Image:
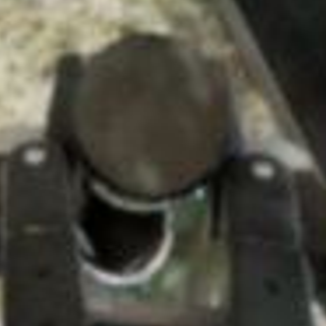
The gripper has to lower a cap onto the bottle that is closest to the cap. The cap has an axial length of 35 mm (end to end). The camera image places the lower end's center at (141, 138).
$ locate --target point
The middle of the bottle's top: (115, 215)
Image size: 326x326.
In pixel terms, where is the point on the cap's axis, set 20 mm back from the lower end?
(146, 124)

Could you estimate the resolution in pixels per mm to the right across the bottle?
3.9

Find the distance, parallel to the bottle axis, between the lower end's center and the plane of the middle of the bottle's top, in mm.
Unclear from nearly end-on: about 18 to 39 mm. A look from the side would help.

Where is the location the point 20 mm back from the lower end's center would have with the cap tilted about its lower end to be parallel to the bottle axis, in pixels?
(140, 122)

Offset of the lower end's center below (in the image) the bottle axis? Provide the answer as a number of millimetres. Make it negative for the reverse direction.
-14.6

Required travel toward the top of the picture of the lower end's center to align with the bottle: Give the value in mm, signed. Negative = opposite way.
-14.6

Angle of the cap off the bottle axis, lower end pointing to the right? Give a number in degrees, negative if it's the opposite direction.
-3.3

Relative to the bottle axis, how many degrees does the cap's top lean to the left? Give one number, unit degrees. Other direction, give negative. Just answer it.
-3.3

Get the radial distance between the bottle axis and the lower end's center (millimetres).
16.4
